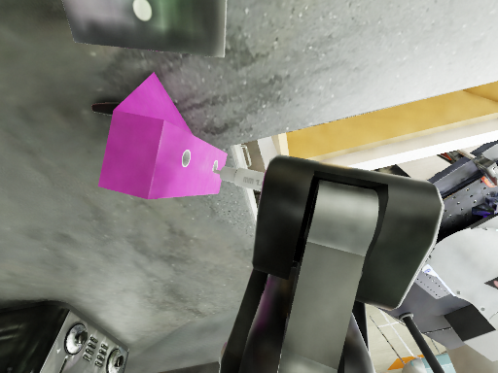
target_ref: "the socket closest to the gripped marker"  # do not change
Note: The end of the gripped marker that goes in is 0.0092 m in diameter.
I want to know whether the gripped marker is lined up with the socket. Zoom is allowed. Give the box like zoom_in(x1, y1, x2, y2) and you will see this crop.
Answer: zoom_in(150, 90, 270, 210)
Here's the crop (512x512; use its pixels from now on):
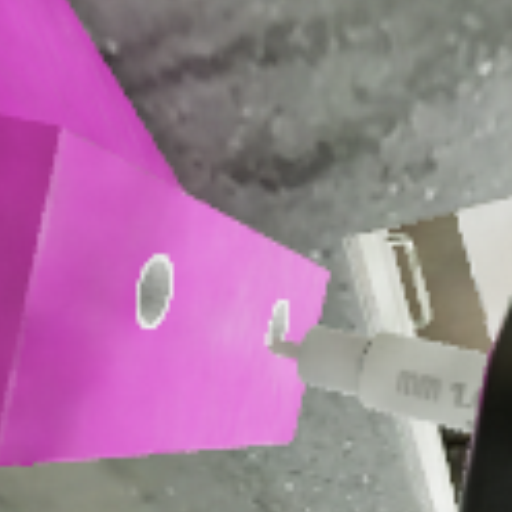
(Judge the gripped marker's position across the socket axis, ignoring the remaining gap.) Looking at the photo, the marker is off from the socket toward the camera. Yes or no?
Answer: Yes
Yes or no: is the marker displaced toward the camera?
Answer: Yes
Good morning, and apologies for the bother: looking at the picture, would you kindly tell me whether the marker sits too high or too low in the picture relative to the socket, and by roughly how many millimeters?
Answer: Too low, by 4.3 mm
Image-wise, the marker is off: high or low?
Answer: Low
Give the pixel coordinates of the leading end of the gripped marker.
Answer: [269, 344]
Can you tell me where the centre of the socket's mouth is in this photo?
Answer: [154, 291]
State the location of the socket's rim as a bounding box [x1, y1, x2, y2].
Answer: [138, 259, 170, 324]
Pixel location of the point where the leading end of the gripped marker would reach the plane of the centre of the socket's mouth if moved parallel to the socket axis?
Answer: [126, 312]
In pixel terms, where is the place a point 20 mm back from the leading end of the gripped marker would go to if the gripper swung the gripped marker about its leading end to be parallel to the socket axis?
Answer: [390, 372]
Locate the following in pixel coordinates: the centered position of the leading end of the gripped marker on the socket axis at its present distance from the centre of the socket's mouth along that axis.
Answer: [291, 322]
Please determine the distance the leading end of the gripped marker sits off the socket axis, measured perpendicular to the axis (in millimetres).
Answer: 9.6
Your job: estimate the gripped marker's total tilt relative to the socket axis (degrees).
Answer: 4
